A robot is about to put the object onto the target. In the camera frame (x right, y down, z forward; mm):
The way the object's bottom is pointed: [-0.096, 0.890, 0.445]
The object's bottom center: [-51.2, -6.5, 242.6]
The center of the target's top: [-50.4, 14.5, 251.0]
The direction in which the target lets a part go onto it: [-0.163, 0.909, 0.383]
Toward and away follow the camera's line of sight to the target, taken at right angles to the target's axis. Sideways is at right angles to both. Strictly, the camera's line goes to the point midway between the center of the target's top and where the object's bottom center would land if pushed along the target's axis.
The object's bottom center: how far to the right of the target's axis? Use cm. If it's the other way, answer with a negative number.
-0.4
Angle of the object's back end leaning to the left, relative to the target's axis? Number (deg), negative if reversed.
4
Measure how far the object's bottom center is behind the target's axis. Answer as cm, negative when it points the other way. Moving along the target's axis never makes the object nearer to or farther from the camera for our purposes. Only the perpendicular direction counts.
0.1
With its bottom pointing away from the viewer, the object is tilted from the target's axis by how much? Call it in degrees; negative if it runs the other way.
3
